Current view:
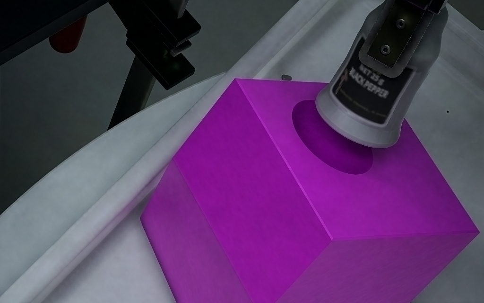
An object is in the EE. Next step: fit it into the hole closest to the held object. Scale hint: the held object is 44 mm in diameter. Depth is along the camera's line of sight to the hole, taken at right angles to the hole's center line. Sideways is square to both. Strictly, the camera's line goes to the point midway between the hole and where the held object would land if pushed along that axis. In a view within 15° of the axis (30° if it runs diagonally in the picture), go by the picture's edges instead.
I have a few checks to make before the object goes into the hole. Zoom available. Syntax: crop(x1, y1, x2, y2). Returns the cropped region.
crop(250, 60, 440, 250)
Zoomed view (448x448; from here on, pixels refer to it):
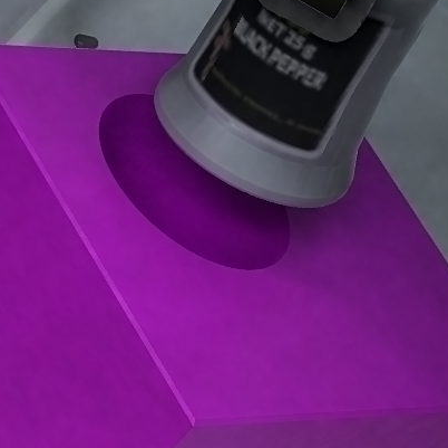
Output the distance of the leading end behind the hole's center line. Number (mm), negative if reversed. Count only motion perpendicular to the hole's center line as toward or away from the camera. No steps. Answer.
4.4
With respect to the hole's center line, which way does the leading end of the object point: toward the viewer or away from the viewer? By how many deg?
Toward, 3°
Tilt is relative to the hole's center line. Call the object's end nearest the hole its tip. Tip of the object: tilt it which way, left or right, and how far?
11° to the left
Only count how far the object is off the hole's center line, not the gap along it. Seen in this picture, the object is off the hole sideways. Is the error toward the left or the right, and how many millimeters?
Toward the right, 3.2 mm
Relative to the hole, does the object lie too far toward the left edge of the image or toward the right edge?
It lies too far toward the right edge.
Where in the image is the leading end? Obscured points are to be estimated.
(249, 142)
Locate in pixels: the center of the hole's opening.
(195, 180)
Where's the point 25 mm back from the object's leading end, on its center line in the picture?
(304, 43)
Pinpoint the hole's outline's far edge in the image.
(233, 137)
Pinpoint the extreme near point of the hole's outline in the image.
(155, 226)
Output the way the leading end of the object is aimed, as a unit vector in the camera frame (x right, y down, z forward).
[-0.40, 0.77, 0.49]
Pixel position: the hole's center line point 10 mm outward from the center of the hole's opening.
(223, 148)
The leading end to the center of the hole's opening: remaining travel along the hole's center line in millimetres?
12.7 mm
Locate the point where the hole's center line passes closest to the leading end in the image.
(230, 139)
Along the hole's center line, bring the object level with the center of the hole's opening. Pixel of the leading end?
(214, 182)
